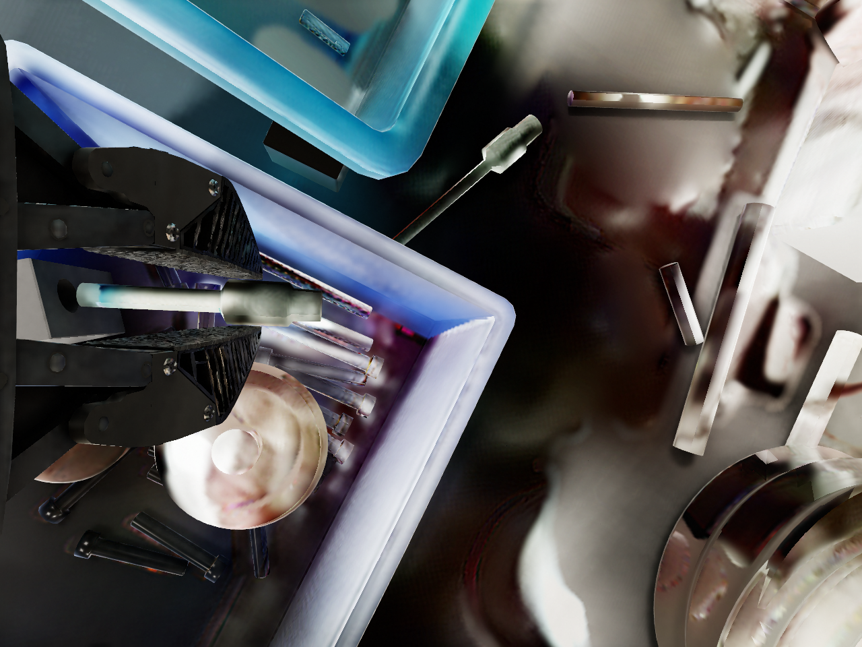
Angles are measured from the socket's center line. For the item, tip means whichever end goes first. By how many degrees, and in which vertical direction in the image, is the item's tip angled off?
15° up

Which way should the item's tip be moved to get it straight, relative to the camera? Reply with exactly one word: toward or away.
toward

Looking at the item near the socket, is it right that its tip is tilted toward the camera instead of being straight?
No

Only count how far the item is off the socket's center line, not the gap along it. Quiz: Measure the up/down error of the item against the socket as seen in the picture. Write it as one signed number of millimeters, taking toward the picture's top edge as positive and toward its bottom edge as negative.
-1 mm

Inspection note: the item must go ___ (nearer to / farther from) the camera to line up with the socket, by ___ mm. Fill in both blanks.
Farther from, 2 mm

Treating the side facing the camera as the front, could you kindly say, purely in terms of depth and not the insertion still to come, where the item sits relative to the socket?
In front of it

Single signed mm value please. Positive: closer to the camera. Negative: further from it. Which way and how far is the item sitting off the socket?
2
